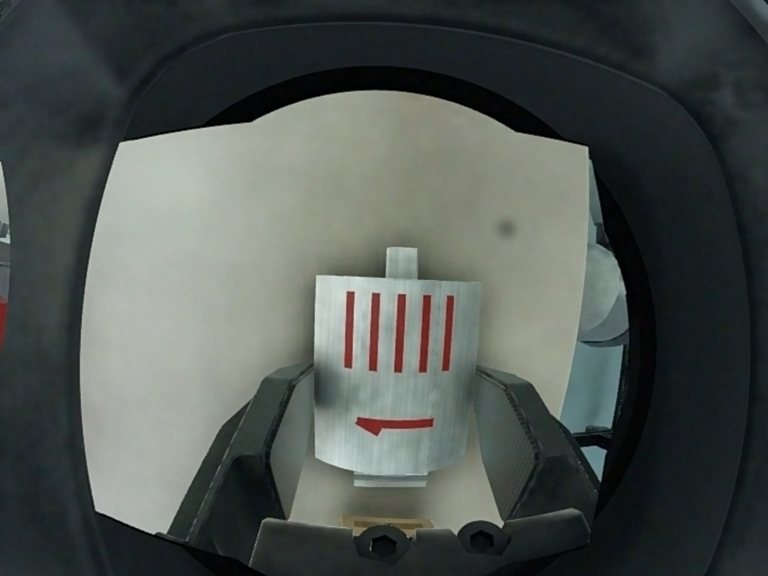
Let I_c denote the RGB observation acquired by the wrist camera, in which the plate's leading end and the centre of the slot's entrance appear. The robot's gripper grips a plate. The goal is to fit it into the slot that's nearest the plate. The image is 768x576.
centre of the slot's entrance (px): [389, 525]
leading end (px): [389, 484]
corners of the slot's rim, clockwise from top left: [354, 520], [421, 523], [423, 529], [355, 526]
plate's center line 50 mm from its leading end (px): [398, 341]
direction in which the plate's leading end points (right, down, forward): [-0.04, 1.00, 0.03]
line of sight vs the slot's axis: 55°
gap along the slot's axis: 17 mm
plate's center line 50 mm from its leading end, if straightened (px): [413, 340]
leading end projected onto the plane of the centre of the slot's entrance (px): [382, 524]

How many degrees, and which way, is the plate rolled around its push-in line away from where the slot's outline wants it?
4° clockwise.

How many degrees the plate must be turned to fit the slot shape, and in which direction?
4° counterclockwise

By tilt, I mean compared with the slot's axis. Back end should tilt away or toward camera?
away

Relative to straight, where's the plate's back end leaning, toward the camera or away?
It's leaning toward the camera.

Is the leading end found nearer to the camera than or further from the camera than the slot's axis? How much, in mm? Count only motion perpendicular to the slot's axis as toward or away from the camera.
0 mm
